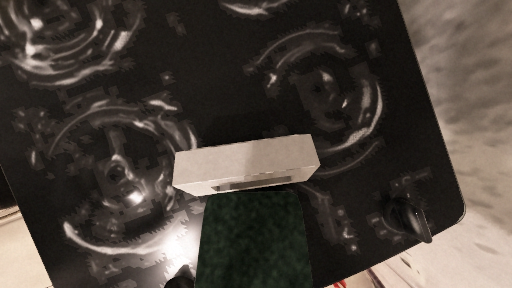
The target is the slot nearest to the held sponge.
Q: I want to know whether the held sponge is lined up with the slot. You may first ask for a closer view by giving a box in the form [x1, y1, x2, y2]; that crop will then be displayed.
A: [170, 78, 380, 288]
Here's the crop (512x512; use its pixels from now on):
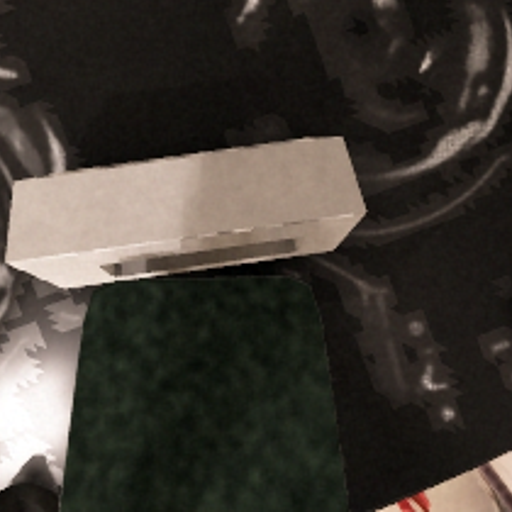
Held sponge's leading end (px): (202, 282)
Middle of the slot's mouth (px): (204, 258)
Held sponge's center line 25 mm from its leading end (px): (203, 361)
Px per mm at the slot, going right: 2.6
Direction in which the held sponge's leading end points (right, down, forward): [-0.02, -0.88, 0.48]
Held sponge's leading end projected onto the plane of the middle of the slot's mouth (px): (198, 251)
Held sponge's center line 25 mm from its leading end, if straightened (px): (211, 361)
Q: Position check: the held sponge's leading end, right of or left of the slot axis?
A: Left
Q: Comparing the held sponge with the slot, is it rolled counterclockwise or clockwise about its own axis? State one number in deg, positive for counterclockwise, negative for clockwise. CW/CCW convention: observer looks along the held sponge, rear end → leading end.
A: -2
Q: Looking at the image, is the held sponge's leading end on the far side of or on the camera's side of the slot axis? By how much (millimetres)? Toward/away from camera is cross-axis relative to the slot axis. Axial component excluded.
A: Hard to tell from this view: probably between 17.0 mm to the camera's side and 1.0 mm to the camera's side. I'd look again from closer, or from another side.
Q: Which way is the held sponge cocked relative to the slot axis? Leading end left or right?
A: Right
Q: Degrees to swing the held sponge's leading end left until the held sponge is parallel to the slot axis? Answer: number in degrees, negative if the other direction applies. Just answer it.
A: 6
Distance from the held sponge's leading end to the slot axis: 11.4 mm
